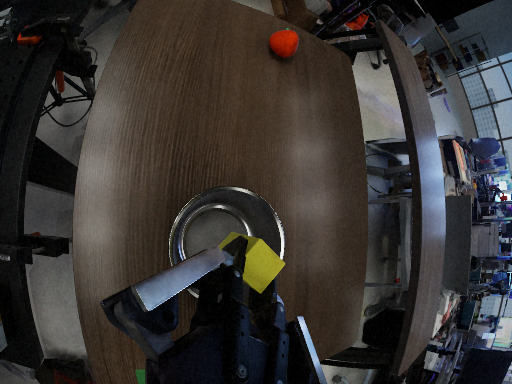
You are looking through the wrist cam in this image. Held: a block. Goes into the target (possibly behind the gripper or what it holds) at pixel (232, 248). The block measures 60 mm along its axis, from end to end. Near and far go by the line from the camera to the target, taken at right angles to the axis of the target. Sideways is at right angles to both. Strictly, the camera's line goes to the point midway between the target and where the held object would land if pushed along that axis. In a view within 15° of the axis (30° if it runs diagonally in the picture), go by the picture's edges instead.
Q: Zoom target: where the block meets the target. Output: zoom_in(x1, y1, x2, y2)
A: zoom_in(90, 120, 340, 370)
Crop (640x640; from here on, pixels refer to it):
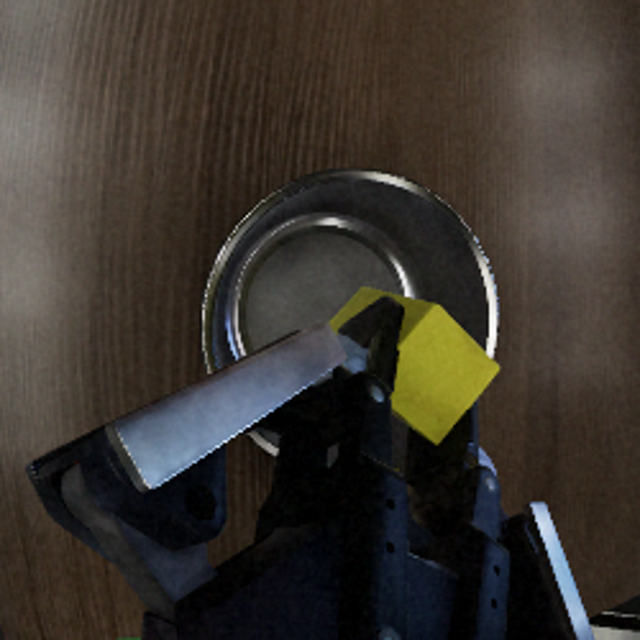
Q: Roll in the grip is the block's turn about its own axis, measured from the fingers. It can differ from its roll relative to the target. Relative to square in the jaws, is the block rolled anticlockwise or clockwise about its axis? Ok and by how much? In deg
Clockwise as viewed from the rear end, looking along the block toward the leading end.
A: clockwise, 1°
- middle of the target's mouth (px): x=364, y=328
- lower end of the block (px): x=363, y=340
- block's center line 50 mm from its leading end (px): x=424, y=368
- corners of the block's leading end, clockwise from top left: x=363, y=284, x=415, y=337, x=365, y=394, x=309, y=343
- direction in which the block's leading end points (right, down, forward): [-0.44, 0.09, 0.89]
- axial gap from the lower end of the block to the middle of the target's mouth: 2 mm
